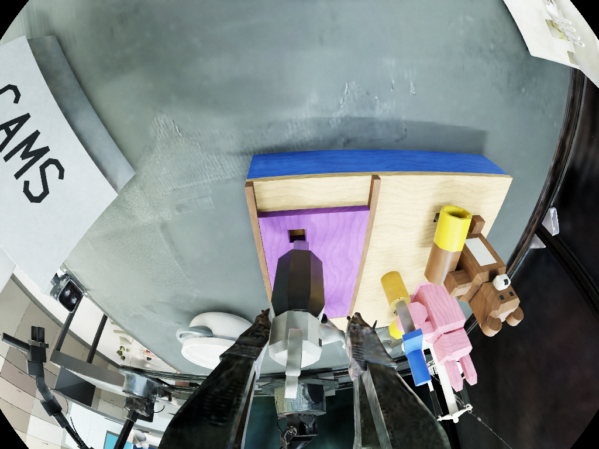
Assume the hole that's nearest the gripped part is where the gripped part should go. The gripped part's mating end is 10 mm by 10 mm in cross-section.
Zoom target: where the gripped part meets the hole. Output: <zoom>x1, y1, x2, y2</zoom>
<zoom>260, 190, 360, 290</zoom>
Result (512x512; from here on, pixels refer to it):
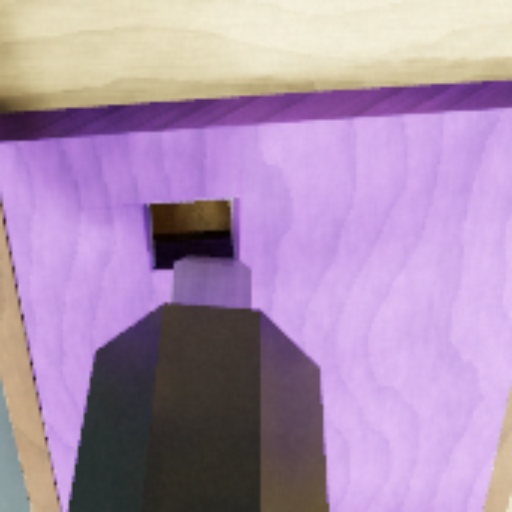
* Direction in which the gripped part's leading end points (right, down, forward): [0.04, -0.50, 0.87]
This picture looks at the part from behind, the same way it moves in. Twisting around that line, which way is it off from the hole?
Clockwise.
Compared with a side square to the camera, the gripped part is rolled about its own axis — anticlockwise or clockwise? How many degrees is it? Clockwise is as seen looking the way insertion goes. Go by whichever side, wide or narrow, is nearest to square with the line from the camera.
Clockwise, 1 deg
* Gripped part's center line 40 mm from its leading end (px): (199, 488)
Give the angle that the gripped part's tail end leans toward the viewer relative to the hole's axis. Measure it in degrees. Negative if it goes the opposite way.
9
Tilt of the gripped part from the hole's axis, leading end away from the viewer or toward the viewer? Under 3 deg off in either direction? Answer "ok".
Away
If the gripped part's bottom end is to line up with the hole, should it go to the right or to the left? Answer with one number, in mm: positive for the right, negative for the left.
-1.9
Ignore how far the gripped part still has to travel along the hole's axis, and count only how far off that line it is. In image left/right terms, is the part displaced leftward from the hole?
No
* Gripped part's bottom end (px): (211, 278)
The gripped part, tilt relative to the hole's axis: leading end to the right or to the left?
Right
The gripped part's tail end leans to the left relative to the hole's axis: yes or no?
Yes
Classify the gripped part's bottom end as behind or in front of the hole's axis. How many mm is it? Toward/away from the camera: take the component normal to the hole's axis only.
Behind, 4.4 mm
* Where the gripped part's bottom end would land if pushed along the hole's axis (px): (209, 260)
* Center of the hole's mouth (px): (193, 237)
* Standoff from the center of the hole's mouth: 3.6 mm
